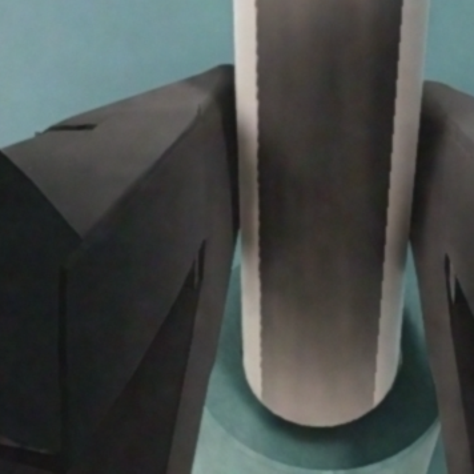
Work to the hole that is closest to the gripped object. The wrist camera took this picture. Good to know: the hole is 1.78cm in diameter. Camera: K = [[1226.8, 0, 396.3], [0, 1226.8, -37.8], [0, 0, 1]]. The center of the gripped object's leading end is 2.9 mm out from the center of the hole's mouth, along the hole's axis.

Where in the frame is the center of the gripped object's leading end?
(320, 366)
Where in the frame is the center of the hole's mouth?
(322, 348)
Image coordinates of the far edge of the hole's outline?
(335, 285)
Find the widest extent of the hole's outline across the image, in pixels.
162
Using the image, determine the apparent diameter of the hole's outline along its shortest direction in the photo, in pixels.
132
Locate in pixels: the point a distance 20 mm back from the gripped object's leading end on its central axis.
(326, 236)
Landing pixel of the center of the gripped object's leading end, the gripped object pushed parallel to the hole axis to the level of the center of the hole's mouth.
(317, 383)
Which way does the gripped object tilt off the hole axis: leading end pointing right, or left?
Right
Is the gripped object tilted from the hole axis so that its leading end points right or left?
Right
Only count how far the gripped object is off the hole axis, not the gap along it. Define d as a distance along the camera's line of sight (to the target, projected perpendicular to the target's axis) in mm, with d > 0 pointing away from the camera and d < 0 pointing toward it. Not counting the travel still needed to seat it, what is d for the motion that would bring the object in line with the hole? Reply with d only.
4.5
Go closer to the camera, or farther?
Farther.
